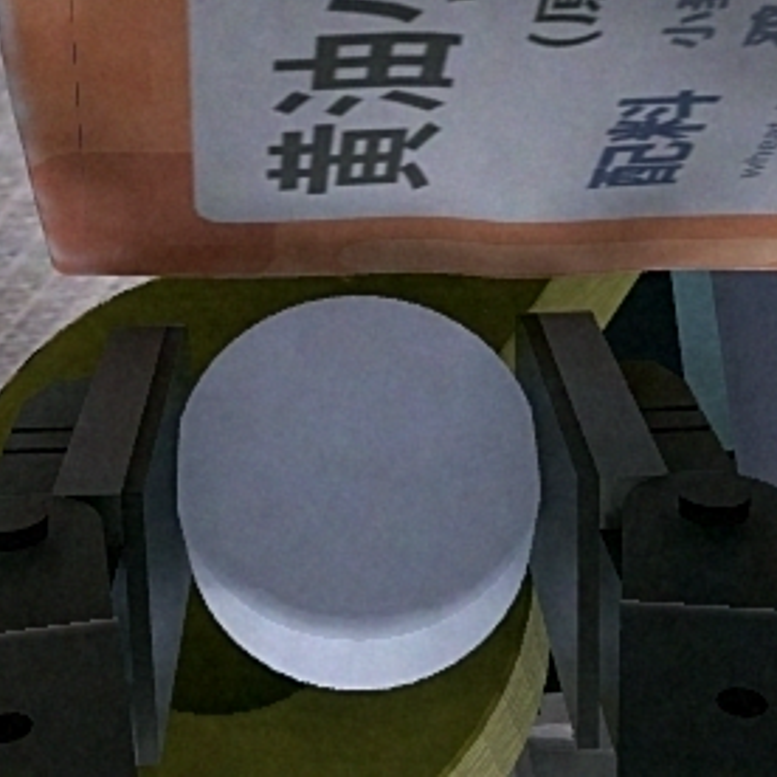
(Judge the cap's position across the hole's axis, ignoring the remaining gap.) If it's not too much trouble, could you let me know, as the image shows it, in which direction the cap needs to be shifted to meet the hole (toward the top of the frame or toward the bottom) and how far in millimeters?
Toward the top of the frame, 1.9 mm
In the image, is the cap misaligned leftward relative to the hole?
No
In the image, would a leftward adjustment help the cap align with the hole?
Yes
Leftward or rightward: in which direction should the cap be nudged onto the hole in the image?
Leftward
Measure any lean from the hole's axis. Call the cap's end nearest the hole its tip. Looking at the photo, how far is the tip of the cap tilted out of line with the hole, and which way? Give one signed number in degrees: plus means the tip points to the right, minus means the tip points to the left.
-8°
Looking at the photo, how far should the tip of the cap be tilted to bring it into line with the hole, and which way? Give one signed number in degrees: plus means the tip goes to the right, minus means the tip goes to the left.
8°
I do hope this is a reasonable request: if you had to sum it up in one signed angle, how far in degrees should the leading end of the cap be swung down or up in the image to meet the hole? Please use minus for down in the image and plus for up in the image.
+8°
